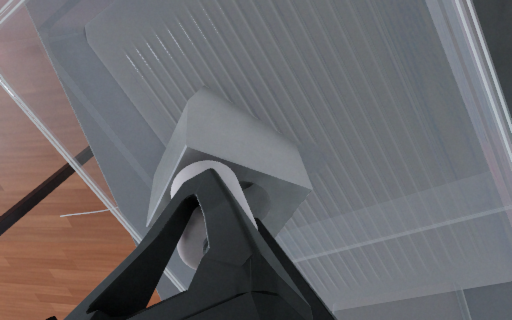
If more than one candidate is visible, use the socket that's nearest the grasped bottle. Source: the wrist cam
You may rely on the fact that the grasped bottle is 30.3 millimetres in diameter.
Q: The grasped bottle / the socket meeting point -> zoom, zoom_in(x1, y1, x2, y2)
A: zoom_in(20, 40, 300, 320)
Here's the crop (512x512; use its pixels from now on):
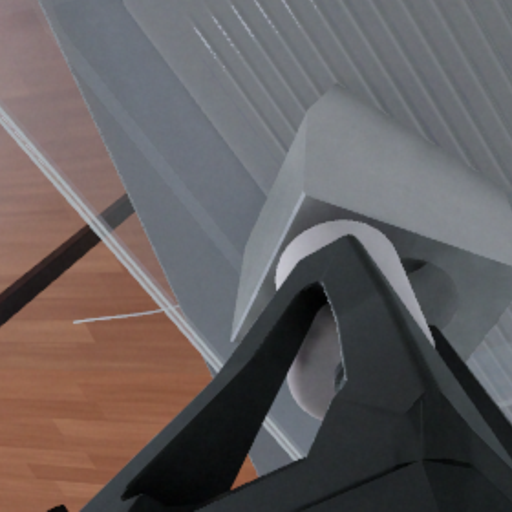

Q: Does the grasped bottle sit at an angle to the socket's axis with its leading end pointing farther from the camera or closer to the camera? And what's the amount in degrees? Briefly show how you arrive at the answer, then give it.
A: If it were straight, the grasped bottle would be seen about 40° from end-on
It's seen about 34° from end-on
Its back end leans 40 - 34 = 6° closer to the camera, so its leading end points farther from the camera
So: Farther, 6°

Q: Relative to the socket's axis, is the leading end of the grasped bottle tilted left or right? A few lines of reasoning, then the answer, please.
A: Leading end at (337, 271)
10 mm back along its center line: (344, 294)
If it were straight, that would be at (338, 298)
The difference has a component of 6.1 px right
At about 4.28 px/mm, that's 6.1 / 4.28 = 1.4 mm
Its back end leans asin(1.4 / 10) = 8° that way, so its leading end points left
So: Left

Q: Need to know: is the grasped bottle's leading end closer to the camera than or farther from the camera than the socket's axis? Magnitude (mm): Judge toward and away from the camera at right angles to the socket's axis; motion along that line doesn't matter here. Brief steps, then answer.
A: Leading end at (337, 271), socket at (399, 304)
Gap along the axis ≈ 5.2 mm
Pushed straight in, it lands at (337, 258)
Its miss has a component of 51.7 px closer to the camera
Scale that way ≈ 2.86 px/mm
Offset = 51.7 / 2.86 = 18.1 mm
So: Closer, 18.1 mm

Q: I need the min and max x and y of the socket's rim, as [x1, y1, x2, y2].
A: [339, 258, 458, 346]

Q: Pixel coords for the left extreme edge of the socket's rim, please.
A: (339, 310)

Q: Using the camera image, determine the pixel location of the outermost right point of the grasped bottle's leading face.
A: (397, 261)

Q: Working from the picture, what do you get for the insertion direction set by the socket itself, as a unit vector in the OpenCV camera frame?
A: [-0.13, -0.59, 0.80]

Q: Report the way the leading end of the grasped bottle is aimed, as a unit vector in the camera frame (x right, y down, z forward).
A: [-0.26, -0.48, 0.84]

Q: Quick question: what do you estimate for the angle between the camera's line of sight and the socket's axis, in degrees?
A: 44°

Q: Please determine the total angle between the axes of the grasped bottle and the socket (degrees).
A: 10°
